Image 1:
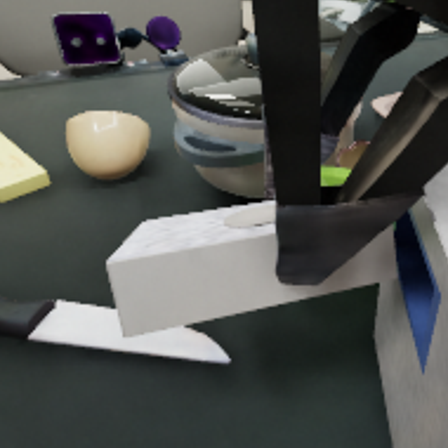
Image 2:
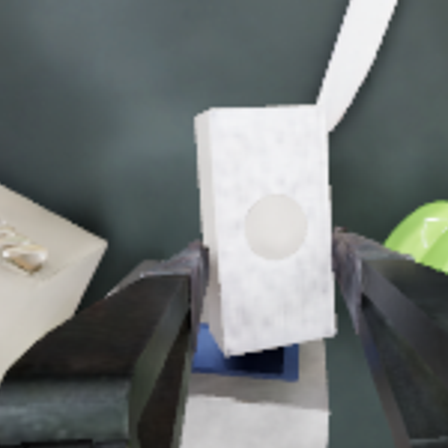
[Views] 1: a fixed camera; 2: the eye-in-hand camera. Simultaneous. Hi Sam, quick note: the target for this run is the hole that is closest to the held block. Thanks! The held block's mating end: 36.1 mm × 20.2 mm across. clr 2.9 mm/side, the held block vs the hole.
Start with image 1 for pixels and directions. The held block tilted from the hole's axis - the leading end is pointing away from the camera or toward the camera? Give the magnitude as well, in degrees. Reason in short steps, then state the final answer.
If it were straight, the held block would be seen about 80° from end-on
It's seen about 79° from end-on
Its rear end leans 80 - 79 = 1° toward the camera, so its leading end points away from the camera
Answer: Away, 1 degree

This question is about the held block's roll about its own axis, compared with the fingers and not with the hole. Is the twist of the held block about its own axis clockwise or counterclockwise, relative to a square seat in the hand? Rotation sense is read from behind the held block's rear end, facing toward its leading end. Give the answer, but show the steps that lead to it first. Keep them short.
Across its leading end, its midline runs from (377, 197) to (383, 256)
Square in the fingers, that would run from (379, 200) to (381, 252)
So it's rolled about 17° counterclockwise
Answer: Counterclockwise

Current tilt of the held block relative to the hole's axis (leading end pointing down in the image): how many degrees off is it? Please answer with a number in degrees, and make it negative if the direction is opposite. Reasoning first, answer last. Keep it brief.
Leading end at (380, 227)
50 mm back along its center line: (215, 258)
If it were straight, that would be at (214, 236)
The difference has a component of 22.1 px down in the image
At about 3.44 px/mm, that's 22.1 / 3.44 = 6.4 mm
Its rear end leans asin(6.4 / 50) = 7° that way, so its leading end points up in the image
Answer: -7

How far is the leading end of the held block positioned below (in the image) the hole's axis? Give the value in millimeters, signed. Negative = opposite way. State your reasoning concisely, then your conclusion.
Leading end at (380, 227), hole at (409, 264)
Gap along the axis ≈ 6.1 mm
Pushed straight in, it lands at (399, 226)
Its miss has a component of 38.3 px up in the image
Scale that way ≈ 3.27 px/mm
Offset = 38.3 / 3.27 = 11.7 mm
Answer: -11.7

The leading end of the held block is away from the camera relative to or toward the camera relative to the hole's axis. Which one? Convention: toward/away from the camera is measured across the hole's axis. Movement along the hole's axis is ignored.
Away

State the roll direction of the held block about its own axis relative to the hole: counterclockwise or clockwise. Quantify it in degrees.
Counterclockwise, 24 degrees

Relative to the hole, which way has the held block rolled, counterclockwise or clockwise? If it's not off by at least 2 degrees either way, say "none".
Counterclockwise
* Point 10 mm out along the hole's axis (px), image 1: (376, 266)
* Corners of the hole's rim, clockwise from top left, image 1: (400, 186), (434, 288), (420, 354), (392, 246)
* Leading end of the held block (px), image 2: (271, 334)
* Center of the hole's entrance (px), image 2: (220, 347)
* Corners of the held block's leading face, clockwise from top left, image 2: (209, 333), (309, 315), (336, 336), (224, 357)
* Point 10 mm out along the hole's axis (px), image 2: (220, 318)
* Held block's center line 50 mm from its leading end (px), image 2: (262, 179)
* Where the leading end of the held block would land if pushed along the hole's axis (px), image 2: (270, 352)

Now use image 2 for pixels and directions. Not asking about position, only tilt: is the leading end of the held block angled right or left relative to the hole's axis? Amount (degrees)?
Right, 6 degrees

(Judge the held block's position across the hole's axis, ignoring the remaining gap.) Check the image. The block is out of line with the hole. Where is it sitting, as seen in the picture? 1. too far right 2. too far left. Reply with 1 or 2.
1

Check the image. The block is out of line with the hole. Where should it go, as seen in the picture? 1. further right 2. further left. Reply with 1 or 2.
2
